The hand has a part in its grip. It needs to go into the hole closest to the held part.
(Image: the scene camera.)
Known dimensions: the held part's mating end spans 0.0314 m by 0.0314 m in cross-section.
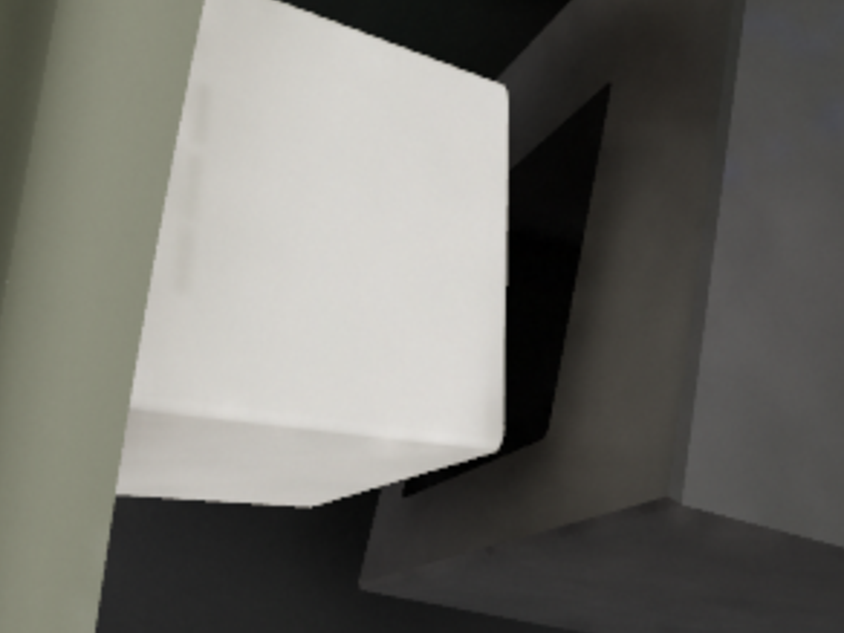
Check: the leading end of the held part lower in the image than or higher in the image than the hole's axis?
Lower

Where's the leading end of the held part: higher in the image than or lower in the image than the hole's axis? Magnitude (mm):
3.2 mm lower

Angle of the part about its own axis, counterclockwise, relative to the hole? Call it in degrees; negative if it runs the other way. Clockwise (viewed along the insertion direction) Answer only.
+1.7

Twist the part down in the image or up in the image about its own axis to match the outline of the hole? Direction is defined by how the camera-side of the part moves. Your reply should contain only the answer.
Down

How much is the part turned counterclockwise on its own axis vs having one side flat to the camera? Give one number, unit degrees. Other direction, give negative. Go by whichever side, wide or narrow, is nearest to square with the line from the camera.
+20.7

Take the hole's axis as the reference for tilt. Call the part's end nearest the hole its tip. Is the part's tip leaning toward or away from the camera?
It's leaning away from the camera.

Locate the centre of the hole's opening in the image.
(501, 300)

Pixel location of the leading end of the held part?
(408, 306)

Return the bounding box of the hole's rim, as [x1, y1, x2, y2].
[400, 78, 612, 499]

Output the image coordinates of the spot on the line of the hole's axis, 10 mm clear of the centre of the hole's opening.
(398, 265)

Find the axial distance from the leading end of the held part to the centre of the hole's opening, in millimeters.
8.1

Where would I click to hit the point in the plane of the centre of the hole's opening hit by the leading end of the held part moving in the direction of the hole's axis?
(492, 333)
